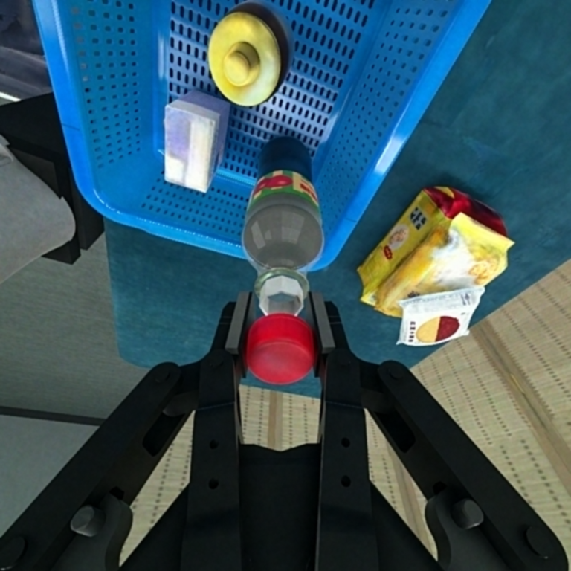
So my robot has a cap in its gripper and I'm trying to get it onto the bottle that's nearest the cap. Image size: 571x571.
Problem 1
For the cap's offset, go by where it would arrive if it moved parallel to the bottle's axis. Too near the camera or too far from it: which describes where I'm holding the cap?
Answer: Too near the camera.
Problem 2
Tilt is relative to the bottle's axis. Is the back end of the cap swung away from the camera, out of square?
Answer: No
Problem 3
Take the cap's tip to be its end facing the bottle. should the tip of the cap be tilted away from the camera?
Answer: no
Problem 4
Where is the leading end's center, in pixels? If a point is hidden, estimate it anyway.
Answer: (280, 338)
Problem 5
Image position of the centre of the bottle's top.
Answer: (281, 306)
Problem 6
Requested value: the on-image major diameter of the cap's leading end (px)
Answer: 64 px
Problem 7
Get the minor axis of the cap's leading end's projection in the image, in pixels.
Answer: 48 px
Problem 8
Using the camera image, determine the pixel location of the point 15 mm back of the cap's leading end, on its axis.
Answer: (280, 362)
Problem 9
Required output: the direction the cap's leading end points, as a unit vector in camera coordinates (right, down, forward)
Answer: [-0.01, -0.52, 0.85]
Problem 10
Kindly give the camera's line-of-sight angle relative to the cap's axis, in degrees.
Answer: 43 degrees
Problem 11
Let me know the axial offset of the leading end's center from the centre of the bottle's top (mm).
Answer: 27 mm
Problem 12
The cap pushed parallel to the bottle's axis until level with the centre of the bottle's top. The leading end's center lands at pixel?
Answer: (281, 297)
